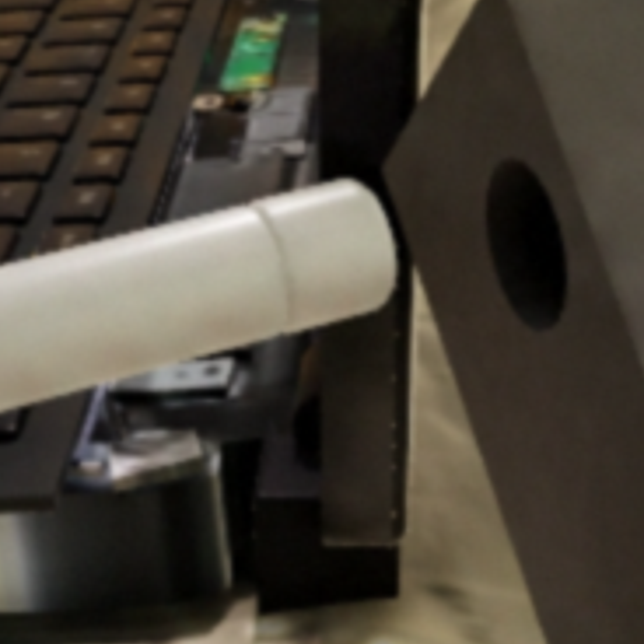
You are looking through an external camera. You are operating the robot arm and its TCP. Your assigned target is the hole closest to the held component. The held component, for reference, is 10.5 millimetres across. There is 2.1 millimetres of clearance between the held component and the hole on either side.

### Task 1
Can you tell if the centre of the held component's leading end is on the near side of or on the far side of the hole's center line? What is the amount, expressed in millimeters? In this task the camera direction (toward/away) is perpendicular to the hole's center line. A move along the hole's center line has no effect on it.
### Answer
4 mm to the near side
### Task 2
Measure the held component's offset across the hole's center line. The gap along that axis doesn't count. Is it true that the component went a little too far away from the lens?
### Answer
No
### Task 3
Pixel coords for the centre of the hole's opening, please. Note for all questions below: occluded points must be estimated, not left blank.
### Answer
(524, 246)
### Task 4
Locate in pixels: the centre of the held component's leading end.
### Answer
(377, 240)
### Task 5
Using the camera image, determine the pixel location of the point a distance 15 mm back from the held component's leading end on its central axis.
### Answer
(198, 287)
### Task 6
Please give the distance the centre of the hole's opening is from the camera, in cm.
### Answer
14.7 cm
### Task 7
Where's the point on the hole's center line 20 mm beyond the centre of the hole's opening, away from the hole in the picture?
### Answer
(301, 298)
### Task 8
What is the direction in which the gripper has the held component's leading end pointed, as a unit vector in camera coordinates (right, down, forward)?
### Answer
[0.92, -0.28, 0.28]
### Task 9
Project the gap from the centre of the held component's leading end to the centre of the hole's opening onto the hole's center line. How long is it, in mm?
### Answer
14 mm
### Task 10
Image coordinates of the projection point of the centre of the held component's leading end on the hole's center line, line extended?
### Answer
(370, 282)
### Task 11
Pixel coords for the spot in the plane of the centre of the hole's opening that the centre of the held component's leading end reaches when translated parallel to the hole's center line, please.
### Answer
(535, 203)
